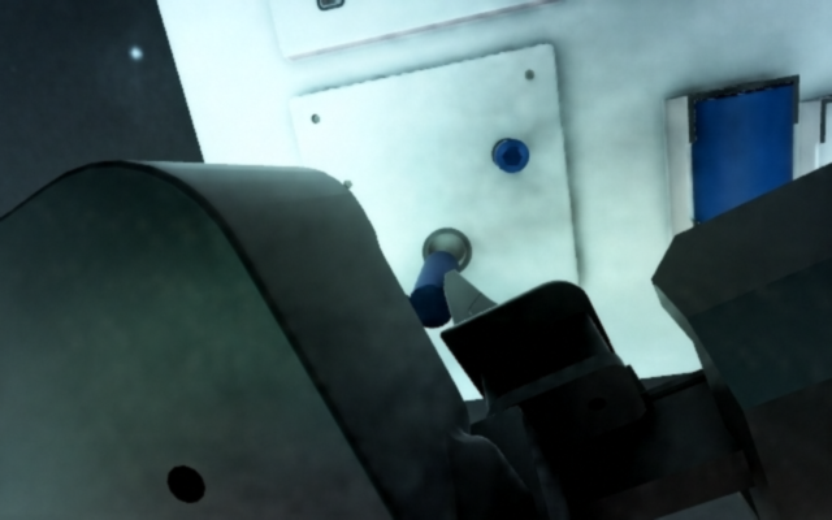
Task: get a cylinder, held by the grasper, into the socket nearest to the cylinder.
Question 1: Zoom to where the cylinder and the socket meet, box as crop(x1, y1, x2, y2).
crop(350, 200, 480, 330)
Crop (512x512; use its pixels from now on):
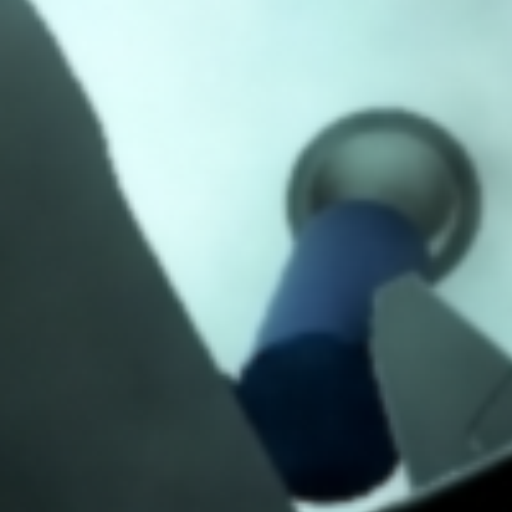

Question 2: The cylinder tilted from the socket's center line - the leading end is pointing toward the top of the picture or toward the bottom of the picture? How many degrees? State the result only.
0 degrees

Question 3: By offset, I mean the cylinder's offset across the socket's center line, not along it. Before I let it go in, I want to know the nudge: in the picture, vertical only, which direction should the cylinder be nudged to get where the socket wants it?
Up

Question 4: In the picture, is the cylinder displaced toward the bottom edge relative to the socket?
Yes

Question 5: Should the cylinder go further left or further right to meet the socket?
right

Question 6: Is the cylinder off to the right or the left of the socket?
It's off to the left.

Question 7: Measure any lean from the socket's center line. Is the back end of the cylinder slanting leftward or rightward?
It slants leftward.

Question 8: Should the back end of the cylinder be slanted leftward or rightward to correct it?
It should be slanted rightward.
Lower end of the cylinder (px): [360, 267]
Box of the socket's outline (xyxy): [308, 130, 458, 276]
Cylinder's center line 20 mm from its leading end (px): [346, 320]
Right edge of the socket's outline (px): [459, 206]
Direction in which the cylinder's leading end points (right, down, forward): [0.12, -0.26, 0.96]
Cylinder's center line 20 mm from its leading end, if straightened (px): [357, 321]
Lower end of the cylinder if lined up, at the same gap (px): [383, 211]
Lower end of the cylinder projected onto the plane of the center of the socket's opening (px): [361, 260]
